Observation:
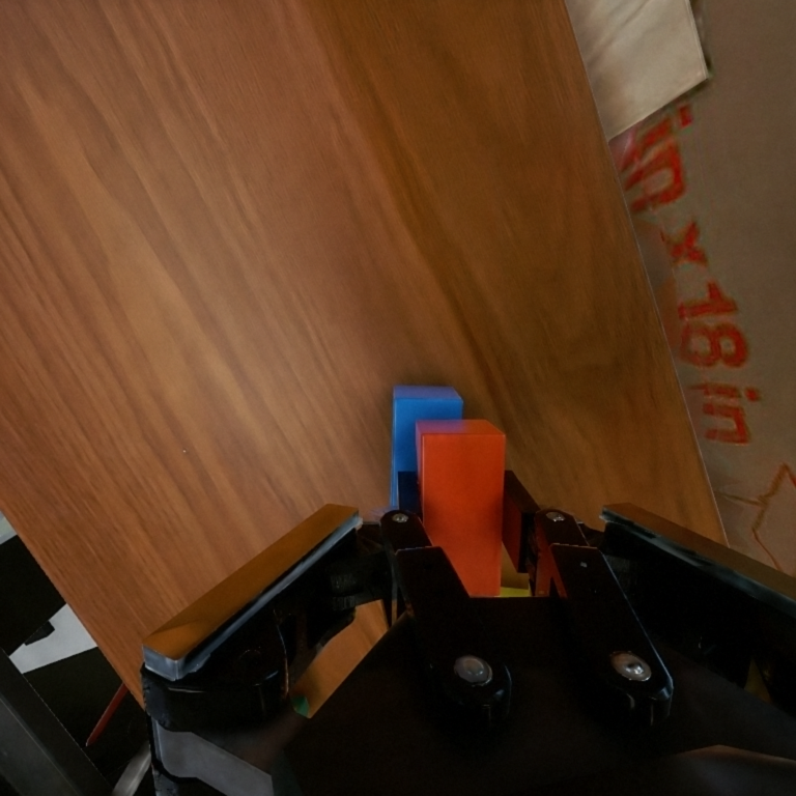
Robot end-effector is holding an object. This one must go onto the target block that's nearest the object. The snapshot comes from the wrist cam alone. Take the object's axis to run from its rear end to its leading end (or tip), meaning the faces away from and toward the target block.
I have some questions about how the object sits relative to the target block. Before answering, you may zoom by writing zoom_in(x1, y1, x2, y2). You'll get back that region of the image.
zoom_in(260, 320, 580, 640)
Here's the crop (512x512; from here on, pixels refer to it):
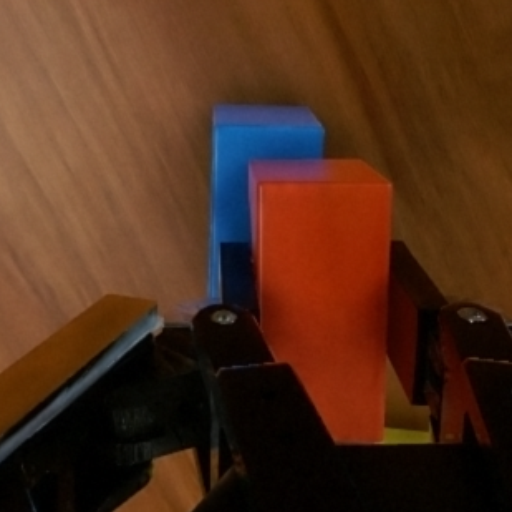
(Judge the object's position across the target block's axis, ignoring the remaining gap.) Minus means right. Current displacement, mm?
-8 mm
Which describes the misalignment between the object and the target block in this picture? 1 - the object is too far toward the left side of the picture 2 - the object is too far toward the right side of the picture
2
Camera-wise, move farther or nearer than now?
Nearer
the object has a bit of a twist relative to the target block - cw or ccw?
ccw
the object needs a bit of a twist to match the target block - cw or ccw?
cw
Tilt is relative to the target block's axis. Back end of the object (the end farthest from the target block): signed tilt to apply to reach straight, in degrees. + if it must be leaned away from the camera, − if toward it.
6°
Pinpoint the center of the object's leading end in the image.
[303, 271]
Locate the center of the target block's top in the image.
[264, 236]
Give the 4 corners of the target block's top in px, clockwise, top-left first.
[212, 123], [326, 126], [312, 341], [206, 338]
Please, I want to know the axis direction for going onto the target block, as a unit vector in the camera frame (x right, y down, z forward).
[0.00, -0.22, 0.98]
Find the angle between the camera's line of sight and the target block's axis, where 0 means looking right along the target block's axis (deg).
23°
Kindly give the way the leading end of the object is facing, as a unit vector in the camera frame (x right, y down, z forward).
[-0.01, -0.12, 0.99]
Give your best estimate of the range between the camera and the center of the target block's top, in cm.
18.0 cm
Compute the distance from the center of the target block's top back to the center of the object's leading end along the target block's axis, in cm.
0.4 cm
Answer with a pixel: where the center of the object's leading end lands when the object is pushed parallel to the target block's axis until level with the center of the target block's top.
[301, 264]
